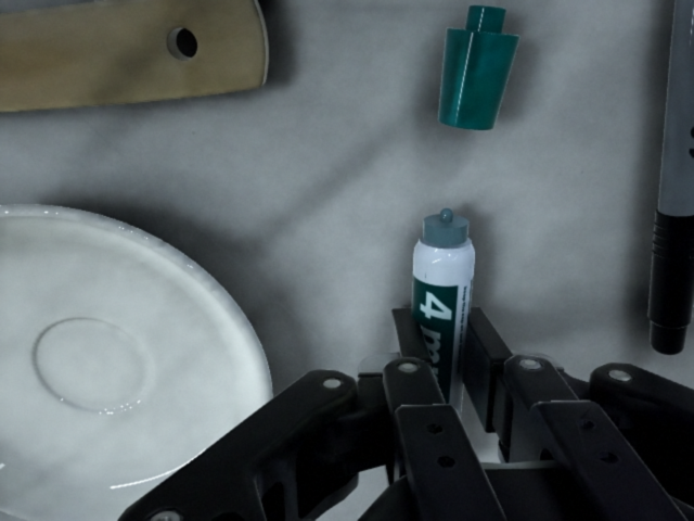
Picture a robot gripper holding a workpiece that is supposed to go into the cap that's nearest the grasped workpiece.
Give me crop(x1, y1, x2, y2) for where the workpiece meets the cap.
crop(270, 10, 610, 350)
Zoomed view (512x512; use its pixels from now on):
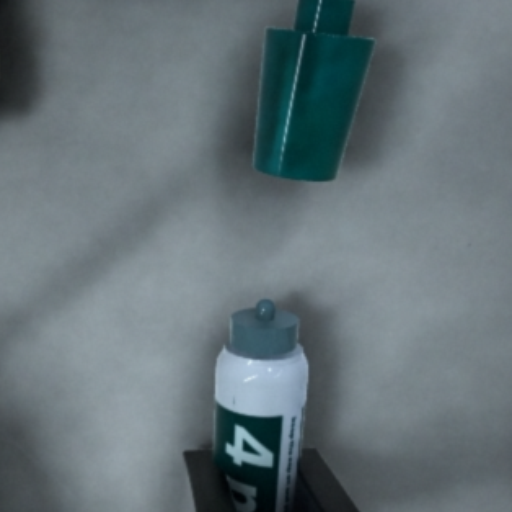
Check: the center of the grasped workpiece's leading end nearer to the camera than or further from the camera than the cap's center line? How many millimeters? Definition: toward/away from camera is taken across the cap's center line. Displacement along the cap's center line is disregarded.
Nearer, 1.7 mm
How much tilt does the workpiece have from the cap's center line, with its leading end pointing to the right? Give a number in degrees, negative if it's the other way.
-7
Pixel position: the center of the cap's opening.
(294, 172)
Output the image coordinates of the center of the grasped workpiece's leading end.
(266, 298)
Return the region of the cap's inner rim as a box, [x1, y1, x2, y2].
[256, 164, 332, 180]
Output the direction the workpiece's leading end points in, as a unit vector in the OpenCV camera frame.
[-0.01, -0.92, -0.39]
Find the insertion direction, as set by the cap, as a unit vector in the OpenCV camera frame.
[0.10, -0.90, -0.42]
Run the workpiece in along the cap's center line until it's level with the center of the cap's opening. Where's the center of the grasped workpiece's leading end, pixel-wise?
(289, 173)
